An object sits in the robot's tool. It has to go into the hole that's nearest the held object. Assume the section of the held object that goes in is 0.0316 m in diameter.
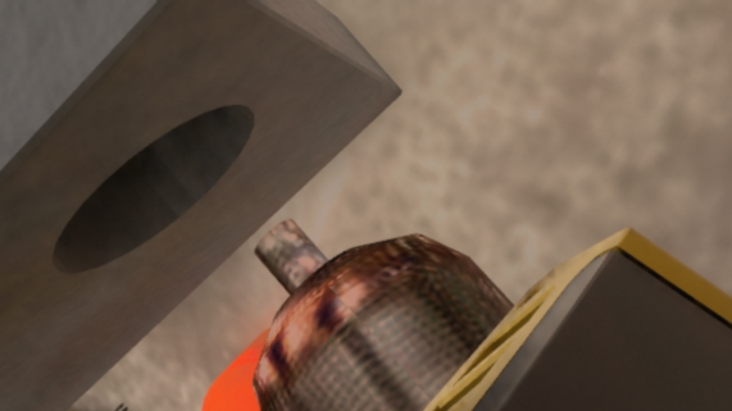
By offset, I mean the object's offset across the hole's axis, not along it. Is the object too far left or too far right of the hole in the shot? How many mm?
Right, 8 mm
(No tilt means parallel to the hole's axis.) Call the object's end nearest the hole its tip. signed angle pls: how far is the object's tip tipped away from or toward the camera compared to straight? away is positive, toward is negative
+6°
